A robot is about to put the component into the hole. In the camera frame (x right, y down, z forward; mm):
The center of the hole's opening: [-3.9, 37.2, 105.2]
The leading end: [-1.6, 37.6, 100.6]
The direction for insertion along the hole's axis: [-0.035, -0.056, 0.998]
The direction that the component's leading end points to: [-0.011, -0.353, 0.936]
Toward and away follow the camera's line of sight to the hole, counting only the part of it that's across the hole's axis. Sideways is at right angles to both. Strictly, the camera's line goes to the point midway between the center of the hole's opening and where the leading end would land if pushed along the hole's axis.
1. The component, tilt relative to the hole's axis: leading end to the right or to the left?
right
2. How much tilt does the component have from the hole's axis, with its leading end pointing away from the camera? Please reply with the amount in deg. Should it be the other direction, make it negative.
-17
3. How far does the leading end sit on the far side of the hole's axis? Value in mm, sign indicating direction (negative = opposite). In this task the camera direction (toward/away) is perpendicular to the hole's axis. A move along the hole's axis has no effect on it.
0.1
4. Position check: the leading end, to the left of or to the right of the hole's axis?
right
